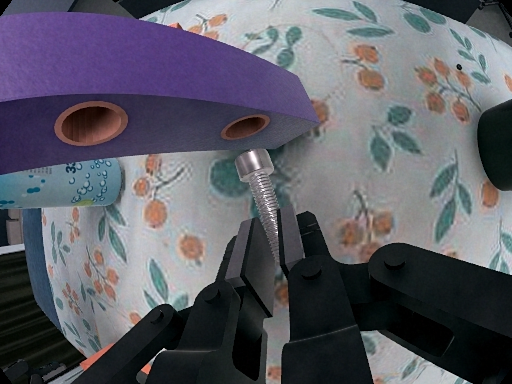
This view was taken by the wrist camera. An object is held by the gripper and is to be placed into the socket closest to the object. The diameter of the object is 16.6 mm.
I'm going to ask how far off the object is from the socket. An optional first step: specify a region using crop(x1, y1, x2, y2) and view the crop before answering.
crop(180, 80, 350, 250)
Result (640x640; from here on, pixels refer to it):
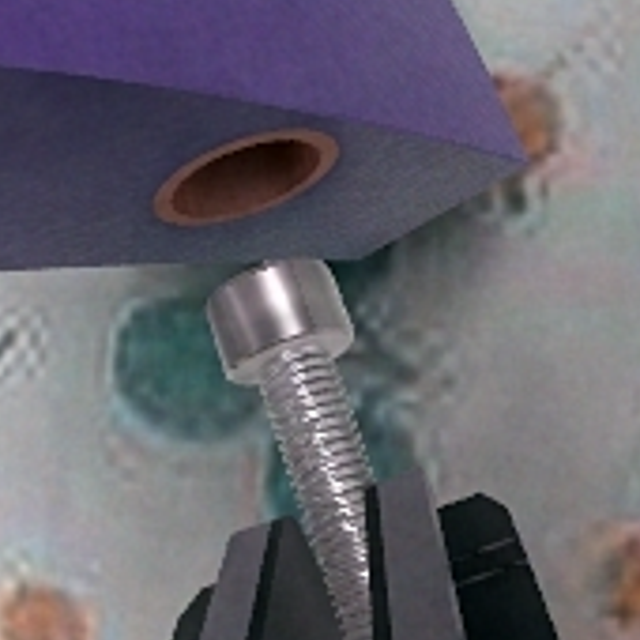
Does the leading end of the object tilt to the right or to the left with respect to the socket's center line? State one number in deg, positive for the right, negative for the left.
0
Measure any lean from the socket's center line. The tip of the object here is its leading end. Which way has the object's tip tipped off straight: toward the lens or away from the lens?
Away from the lens, by 7°.
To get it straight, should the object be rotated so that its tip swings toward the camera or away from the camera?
Toward the camera
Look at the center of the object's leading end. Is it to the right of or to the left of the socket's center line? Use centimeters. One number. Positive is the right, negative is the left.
-0.22
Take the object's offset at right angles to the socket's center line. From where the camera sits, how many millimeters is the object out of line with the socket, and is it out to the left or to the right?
2.2 mm, to the left
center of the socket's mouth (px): (246, 180)
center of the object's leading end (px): (266, 287)
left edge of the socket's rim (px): (172, 207)
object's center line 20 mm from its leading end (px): (317, 433)
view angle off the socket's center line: 68 degrees
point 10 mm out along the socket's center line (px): (271, 248)
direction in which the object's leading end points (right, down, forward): [-0.31, -0.93, 0.21]
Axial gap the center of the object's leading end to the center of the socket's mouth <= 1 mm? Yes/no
no
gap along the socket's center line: 1.44 cm
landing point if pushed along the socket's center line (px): (231, 188)
